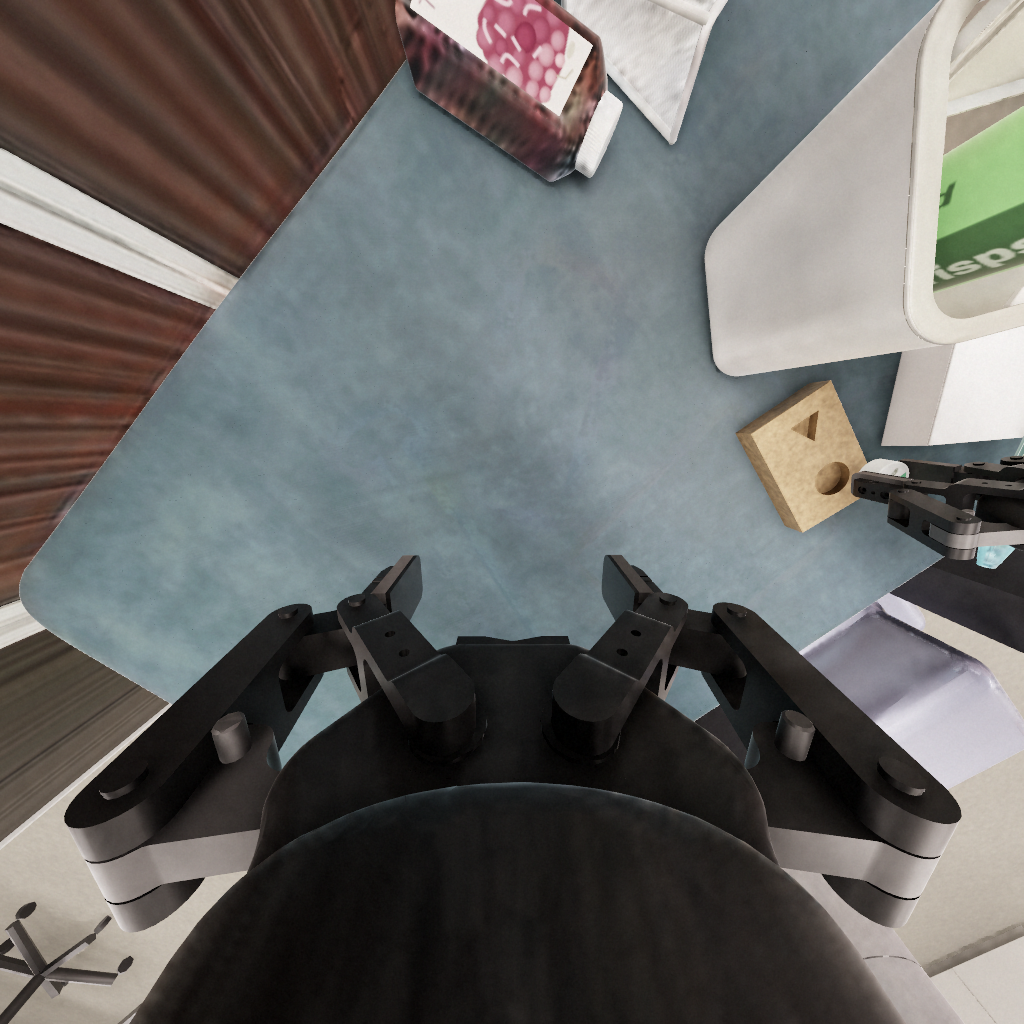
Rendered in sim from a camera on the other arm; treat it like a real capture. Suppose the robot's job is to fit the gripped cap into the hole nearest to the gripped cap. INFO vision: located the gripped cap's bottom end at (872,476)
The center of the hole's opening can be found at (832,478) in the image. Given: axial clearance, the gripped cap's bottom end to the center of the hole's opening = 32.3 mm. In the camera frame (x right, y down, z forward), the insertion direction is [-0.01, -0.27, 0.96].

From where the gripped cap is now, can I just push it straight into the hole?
Not yet. Tilt the gripped cap's tail end 3° toward the top of the picture and 4° nearer to the camera, pivoting on its leading end. Move the gripped cap 7.7 mm toward the bottom of the picture and 1.1 mm nearer to the camera. Then guide it straight in.
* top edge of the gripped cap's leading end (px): (882,458)
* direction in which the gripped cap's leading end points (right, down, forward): [-0.06, -0.33, 0.94]
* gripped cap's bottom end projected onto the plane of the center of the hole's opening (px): (836,471)
